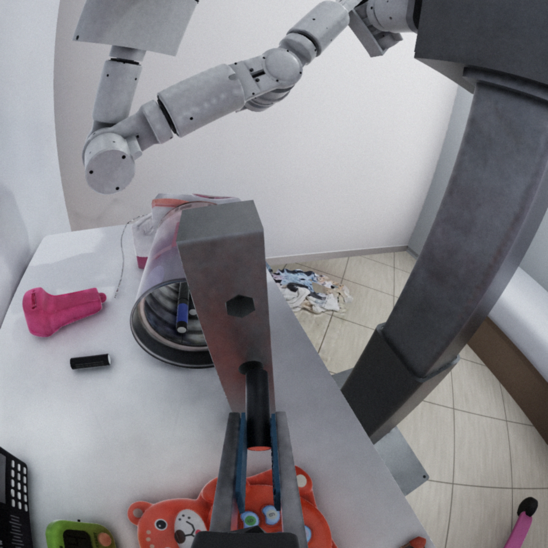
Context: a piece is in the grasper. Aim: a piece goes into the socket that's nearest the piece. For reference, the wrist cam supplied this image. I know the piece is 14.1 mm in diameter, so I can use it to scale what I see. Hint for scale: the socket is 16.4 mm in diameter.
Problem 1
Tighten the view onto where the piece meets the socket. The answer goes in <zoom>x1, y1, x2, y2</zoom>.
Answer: <zoom>200, 340, 330, 470</zoom>
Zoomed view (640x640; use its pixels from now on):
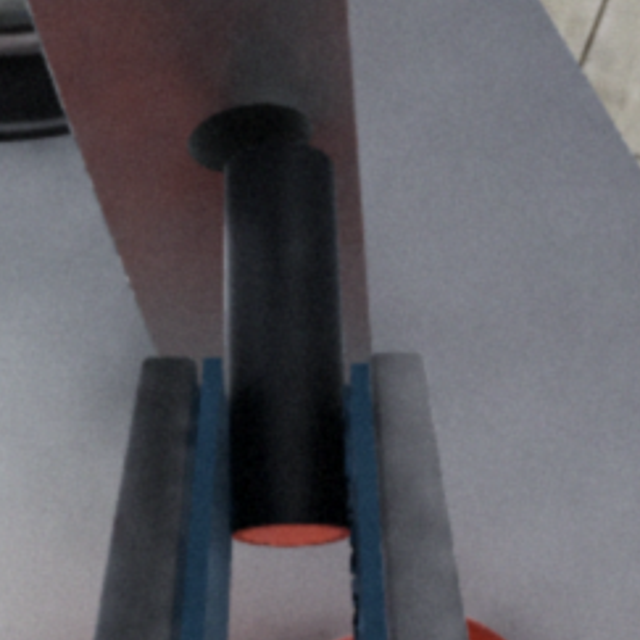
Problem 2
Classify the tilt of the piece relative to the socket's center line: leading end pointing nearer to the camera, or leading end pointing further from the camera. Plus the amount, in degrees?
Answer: nearer, 4°
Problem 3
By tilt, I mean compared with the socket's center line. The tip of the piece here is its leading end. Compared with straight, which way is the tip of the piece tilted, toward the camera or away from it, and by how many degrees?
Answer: Toward the camera, 4°
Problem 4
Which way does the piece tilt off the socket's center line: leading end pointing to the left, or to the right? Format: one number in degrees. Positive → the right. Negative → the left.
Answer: +8
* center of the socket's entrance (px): [250, 139]
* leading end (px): [279, 156]
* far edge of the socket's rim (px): [256, 172]
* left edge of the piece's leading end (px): [227, 158]
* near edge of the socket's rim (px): [243, 105]
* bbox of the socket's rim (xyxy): [187, 104, 312, 173]
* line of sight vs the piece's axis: 62°
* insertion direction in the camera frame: [-0.20, -0.60, 0.77]
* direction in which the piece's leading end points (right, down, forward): [-0.06, -0.67, 0.74]
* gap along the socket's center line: 3 mm
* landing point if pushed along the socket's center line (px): [275, 138]
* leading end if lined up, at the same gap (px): [253, 158]
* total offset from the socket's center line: 3 mm
